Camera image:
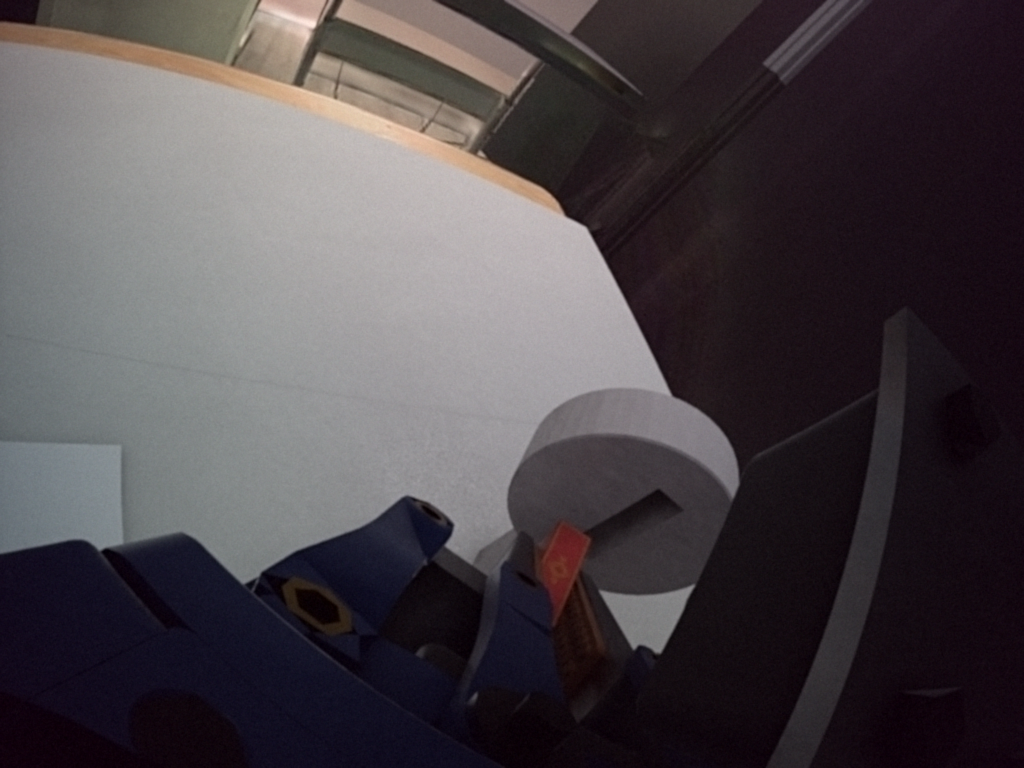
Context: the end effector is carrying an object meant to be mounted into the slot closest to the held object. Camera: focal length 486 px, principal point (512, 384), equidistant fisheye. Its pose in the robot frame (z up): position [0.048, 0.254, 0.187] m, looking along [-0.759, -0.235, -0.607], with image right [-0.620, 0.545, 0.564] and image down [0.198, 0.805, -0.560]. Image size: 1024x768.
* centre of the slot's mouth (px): (619, 529)

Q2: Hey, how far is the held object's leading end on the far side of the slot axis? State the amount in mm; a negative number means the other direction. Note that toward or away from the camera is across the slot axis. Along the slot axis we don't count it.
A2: +7

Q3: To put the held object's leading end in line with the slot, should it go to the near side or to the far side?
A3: near side

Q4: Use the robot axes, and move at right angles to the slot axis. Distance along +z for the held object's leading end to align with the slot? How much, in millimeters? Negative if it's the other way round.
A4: +16

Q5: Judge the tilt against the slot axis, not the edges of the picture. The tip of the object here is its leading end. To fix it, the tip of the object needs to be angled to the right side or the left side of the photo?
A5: It needs to be angled to the left side.

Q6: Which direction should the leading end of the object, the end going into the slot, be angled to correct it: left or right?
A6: left
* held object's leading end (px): (541, 564)

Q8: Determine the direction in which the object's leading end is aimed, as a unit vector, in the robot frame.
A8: [-0.94, -0.33, -0.04]

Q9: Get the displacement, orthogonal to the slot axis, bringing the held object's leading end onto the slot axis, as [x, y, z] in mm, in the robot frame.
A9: [-5.6, 12.0, 16.4]

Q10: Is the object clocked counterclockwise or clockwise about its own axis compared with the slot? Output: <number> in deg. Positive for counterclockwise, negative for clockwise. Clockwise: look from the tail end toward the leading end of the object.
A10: +12

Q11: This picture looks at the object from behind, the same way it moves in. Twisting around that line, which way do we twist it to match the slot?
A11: Clockwise.

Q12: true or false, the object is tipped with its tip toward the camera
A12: false

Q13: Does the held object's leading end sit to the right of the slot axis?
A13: no

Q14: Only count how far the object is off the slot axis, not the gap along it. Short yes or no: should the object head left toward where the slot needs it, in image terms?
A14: No
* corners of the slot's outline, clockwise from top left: (561, 544), (658, 488), (684, 510), (586, 562)
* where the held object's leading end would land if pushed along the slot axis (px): (556, 525)

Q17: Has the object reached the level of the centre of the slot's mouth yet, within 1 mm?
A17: no
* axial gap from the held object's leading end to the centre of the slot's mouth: 17 mm
